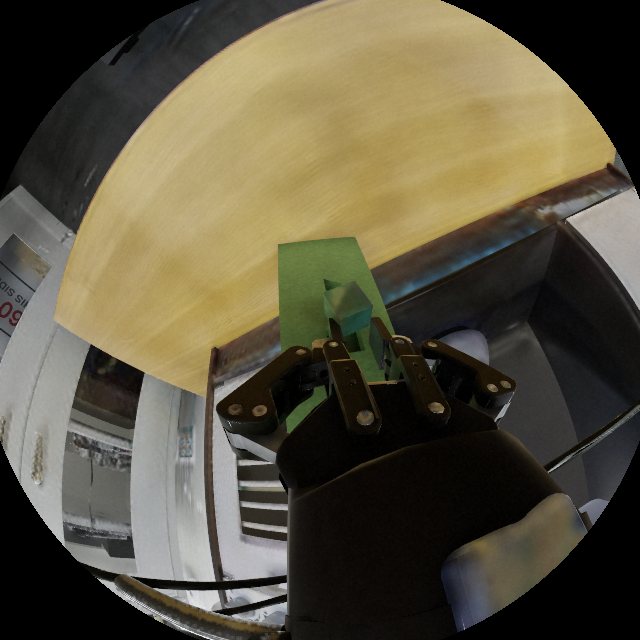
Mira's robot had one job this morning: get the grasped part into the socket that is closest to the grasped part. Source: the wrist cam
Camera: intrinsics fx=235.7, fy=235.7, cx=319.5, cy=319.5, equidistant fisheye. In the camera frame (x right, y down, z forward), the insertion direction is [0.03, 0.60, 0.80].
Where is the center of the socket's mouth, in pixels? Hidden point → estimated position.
[344, 337]
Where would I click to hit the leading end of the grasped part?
[346, 319]
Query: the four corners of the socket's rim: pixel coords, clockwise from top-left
[324, 326], [357, 321], [365, 350], [330, 355]
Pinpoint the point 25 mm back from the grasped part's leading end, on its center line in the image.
[347, 298]
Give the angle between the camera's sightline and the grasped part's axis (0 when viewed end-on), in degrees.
34 degrees
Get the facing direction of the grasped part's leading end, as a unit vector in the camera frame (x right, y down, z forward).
[0.06, 0.56, 0.83]
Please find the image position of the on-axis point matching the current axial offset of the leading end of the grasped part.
[345, 326]
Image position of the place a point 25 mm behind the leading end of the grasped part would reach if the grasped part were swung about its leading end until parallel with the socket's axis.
[348, 297]
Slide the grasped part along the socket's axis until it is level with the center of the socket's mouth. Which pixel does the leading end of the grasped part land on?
[345, 331]
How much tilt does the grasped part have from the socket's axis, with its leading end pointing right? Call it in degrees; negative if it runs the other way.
+1
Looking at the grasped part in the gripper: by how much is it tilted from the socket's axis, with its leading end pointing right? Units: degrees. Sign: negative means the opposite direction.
+1
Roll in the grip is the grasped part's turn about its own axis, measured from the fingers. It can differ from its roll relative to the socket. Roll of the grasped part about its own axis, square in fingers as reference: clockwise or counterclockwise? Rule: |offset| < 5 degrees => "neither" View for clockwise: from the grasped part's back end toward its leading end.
counterclockwise
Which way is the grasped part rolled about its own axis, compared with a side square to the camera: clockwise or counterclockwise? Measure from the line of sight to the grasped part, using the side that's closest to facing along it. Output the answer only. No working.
counterclockwise
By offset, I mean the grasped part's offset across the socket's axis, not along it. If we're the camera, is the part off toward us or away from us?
away from us
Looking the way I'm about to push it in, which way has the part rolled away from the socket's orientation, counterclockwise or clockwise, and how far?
Counterclockwise, 16°.
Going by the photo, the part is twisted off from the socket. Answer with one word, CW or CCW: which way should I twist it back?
CW
